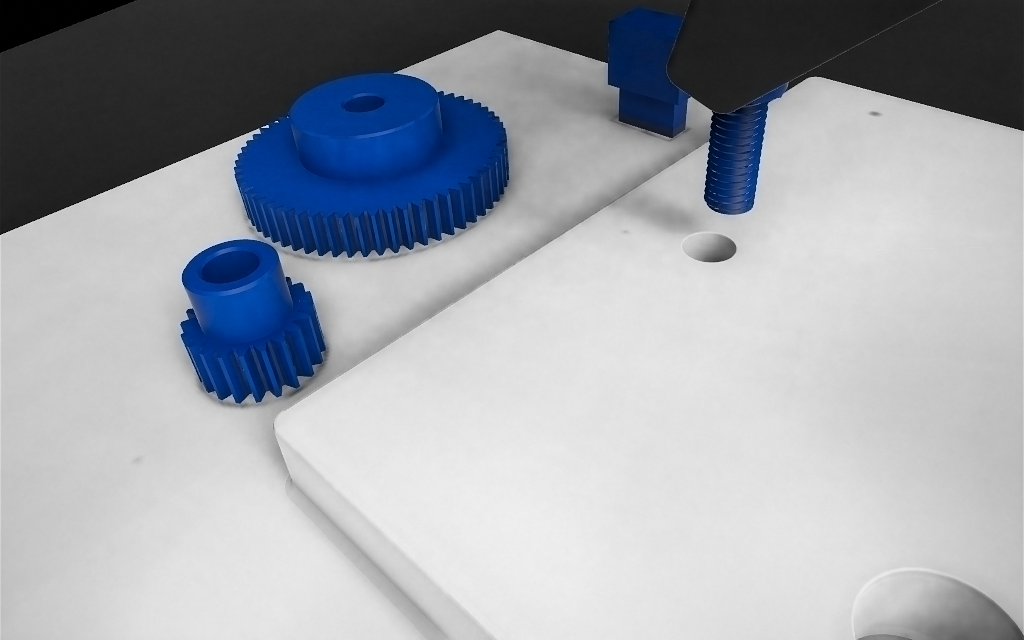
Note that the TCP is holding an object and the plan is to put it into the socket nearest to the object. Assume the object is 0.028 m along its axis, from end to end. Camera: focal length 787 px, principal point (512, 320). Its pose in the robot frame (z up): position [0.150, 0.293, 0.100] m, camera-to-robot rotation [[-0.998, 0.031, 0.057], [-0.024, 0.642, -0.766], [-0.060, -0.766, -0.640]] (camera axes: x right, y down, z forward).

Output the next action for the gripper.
Move the object 2.3 mm left and 1.1 mm closer to the camera. Then slide it straight in.

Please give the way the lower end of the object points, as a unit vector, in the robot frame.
[-0.01, -0.02, -1.00]

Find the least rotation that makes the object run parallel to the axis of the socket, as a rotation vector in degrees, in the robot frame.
[1, -1, 0]

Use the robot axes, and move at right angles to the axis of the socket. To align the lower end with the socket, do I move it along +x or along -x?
+x

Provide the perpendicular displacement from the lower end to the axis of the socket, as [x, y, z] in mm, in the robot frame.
[2.5, 0.6, 0.0]

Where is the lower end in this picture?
(728, 201)

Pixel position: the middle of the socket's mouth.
(709, 246)

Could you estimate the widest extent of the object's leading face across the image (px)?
51

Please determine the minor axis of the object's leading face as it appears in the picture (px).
26

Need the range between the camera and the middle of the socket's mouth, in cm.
14.1 cm

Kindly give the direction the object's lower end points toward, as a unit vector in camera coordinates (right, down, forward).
[0.08, 0.75, 0.65]

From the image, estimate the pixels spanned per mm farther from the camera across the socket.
3.3

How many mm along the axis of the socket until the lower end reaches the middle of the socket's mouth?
8.5 mm

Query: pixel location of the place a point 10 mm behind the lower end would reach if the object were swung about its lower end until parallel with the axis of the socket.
(735, 147)

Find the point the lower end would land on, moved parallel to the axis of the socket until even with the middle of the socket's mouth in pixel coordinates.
(722, 243)

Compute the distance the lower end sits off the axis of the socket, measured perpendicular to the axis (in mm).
2.5
